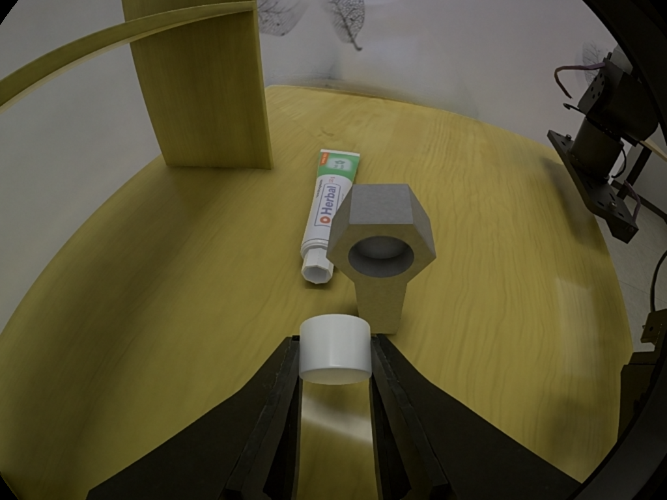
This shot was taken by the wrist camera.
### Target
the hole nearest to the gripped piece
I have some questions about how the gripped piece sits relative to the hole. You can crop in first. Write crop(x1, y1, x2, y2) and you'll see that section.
crop(230, 180, 440, 390)
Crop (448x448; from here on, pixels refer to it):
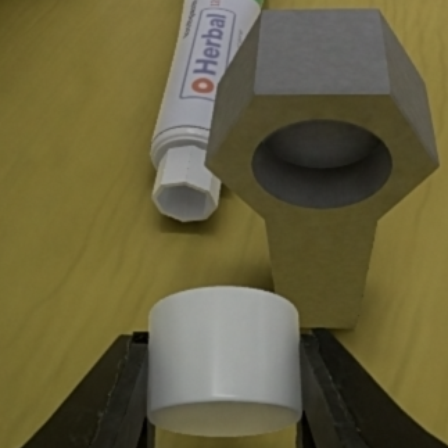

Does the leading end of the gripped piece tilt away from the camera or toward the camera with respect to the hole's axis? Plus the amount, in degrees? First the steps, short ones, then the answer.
If it were straight, the gripped piece would be seen about 66° from end-on
It's seen about 66° from end-on
Its tail end leans 66 - 66 = 0°
Answer: 0°

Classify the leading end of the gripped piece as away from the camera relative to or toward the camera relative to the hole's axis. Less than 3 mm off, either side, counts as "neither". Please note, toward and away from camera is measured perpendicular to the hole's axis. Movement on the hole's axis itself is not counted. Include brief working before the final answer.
Leading end at (223, 318), hole at (321, 168)
Gap along the axis ≈ 29.2 mm
Pushed straight in, it lands at (239, 182)
Its miss has a component of 19.2 px away from the camera
Scale that way ≈ 3.2 px/mm
Offset = 19.2 / 3.2 = 6.0 mm
Answer: away
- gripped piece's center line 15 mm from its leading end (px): (224, 402)
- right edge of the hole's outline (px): (391, 172)
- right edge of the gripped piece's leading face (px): (298, 315)
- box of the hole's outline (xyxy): [251, 119, 392, 208]
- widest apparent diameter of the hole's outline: 141 px
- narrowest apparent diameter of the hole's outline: 89 px
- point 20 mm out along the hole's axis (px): (321, 260)
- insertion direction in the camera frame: [0.11, -0.76, 0.64]
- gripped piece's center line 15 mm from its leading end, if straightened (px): (213, 401)
